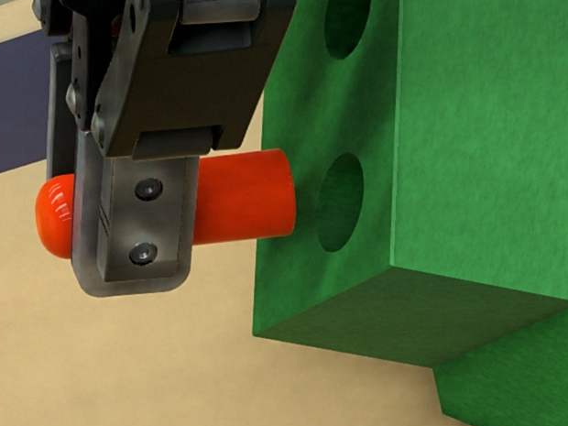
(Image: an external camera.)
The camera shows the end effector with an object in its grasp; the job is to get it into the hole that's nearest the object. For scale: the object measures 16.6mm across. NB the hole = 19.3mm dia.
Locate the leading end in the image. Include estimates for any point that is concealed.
[285, 191]
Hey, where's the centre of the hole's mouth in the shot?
[339, 202]
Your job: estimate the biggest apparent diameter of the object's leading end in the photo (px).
87 px
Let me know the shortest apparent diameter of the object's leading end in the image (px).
20 px
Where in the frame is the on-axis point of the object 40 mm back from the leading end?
[79, 215]
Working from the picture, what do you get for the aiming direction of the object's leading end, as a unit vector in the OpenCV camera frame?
[0.96, -0.12, 0.23]
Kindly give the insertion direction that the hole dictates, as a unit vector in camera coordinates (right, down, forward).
[0.89, 0.16, 0.43]
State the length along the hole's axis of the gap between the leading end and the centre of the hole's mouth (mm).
8 mm
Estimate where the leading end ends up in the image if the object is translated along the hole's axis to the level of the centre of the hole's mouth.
[322, 199]
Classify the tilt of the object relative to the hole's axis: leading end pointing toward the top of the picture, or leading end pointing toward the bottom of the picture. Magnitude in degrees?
Up, 18°
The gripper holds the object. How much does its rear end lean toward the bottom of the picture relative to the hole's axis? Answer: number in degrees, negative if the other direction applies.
18
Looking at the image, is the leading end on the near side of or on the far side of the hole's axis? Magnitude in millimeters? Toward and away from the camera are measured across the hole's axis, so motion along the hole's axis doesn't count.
Far side, 8 mm
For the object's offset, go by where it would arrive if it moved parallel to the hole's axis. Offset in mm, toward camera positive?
-8 mm
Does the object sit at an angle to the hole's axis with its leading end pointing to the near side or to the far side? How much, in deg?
Near side, 11°
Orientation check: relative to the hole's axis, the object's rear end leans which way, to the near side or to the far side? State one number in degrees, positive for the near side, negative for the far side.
-11
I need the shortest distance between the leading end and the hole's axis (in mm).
8 mm
